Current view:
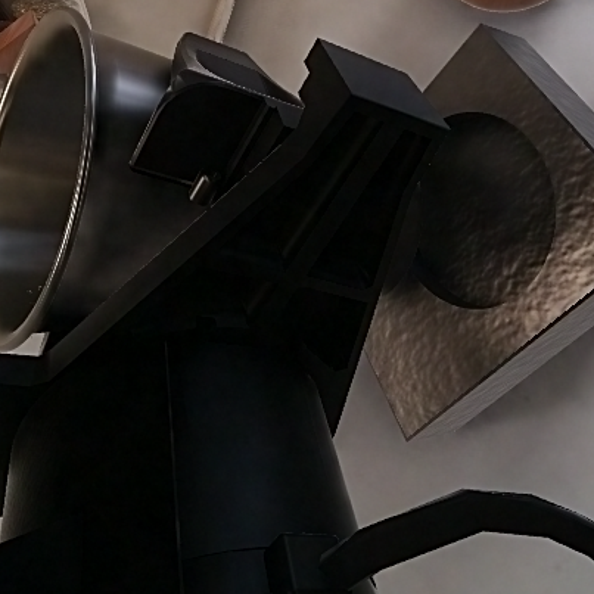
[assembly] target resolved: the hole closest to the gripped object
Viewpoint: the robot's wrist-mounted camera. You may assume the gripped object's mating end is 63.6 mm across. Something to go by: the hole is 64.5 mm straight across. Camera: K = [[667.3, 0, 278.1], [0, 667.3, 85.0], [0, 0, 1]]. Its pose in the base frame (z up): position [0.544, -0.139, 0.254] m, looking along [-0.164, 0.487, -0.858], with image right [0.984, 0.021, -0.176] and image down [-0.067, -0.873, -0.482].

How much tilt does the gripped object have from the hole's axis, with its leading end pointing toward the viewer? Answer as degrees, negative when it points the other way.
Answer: +1

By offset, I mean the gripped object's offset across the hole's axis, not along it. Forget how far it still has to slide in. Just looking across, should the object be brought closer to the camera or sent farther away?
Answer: closer

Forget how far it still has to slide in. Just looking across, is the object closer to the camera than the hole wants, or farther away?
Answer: farther away

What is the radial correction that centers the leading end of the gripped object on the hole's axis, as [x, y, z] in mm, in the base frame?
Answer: [29.5, -6.2, 25.8]

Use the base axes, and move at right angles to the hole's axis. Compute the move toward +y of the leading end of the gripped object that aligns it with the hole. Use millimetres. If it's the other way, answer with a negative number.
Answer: -6.2

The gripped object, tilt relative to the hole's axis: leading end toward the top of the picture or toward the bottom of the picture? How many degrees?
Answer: 3° down

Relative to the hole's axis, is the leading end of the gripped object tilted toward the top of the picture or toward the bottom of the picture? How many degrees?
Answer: 3° down

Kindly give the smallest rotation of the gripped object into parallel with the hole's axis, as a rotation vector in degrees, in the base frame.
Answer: [2, 0, 2]
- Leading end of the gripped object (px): x=361, y=215
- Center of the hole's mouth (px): x=465, y=207
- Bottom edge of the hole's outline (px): x=463, y=308
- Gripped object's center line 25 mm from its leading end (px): x=309, y=208
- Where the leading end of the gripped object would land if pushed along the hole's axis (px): x=378, y=216
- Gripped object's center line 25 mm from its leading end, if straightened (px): x=310, y=212
